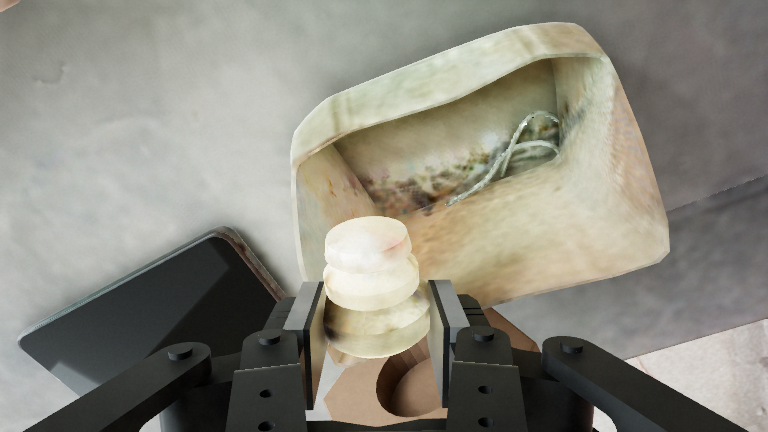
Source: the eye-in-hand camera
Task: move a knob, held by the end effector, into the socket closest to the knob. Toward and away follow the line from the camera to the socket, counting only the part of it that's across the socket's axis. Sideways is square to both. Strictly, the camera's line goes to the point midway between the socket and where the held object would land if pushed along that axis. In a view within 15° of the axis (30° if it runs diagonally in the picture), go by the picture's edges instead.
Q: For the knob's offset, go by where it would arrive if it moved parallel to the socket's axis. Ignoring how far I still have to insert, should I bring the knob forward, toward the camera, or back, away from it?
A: I should bring it back.
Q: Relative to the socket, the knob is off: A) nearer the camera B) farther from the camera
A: A
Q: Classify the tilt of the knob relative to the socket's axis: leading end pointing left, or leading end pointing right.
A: left
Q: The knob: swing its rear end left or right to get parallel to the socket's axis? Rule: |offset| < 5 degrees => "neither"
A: left
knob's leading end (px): (378, 329)
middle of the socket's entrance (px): (421, 372)
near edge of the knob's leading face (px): (394, 358)
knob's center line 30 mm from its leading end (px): (367, 247)
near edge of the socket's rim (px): (443, 405)
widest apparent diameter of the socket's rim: 103 px
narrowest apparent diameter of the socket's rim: 72 px
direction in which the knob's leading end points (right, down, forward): [0.10, 0.90, 0.42]
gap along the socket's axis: 45 mm
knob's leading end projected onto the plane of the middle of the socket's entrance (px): (433, 414)
